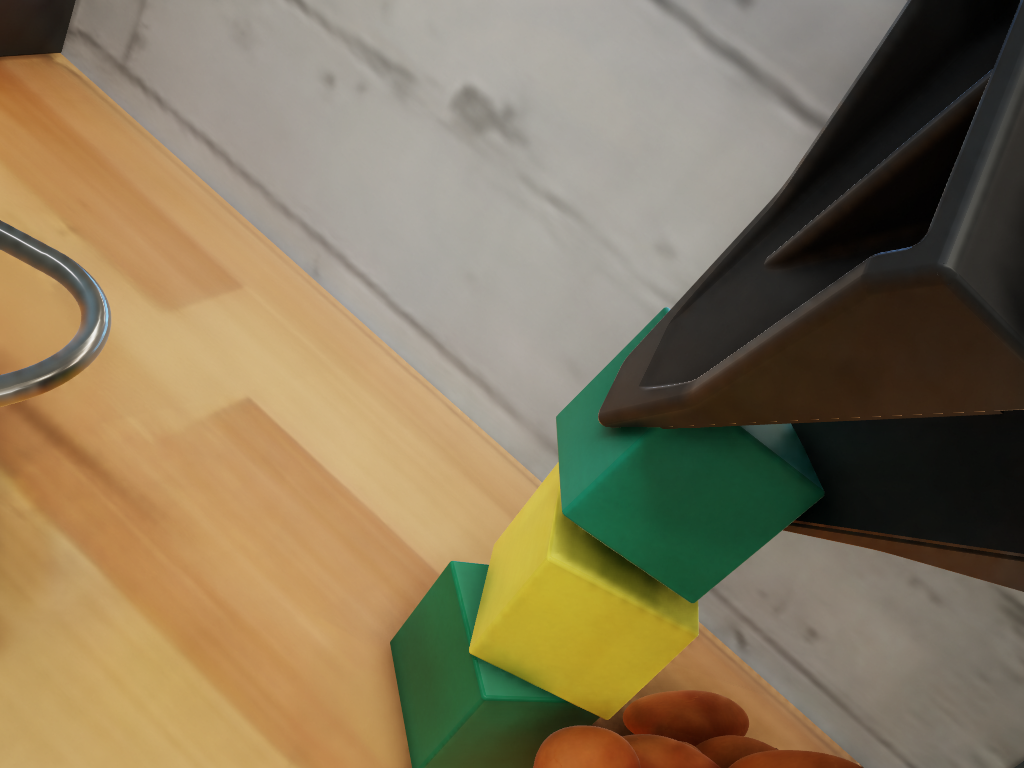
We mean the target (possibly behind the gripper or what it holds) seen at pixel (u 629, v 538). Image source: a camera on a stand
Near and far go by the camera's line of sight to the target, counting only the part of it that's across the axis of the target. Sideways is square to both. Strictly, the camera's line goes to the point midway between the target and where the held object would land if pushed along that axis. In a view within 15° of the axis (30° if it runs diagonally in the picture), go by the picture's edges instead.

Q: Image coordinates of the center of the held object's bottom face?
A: (620, 506)
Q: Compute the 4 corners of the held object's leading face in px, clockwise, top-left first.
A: (553, 416), (669, 499), (693, 606), (559, 515)
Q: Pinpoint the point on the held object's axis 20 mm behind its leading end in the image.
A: (702, 431)
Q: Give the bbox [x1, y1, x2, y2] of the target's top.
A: [547, 449, 701, 636]
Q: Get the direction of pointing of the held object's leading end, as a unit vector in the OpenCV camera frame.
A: [-0.64, 0.67, 0.38]
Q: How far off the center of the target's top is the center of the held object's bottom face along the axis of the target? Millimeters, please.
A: 4.9 mm
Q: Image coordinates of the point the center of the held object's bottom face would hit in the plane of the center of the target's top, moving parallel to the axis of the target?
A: (604, 524)
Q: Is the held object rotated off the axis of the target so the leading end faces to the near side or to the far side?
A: near side
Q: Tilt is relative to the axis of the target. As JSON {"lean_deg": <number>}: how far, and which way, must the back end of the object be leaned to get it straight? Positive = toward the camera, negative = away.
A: {"lean_deg": 12}
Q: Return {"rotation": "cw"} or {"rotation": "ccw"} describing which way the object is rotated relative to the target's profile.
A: {"rotation": "ccw"}
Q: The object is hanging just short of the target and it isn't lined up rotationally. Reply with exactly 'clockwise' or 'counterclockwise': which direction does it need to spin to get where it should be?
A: clockwise
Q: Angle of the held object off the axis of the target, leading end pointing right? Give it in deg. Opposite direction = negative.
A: -6
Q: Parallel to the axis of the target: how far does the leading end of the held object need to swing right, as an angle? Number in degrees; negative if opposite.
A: 6
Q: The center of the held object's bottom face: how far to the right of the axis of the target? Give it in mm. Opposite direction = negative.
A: -4.8
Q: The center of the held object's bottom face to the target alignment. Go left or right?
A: right
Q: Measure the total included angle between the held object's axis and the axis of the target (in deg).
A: 13°
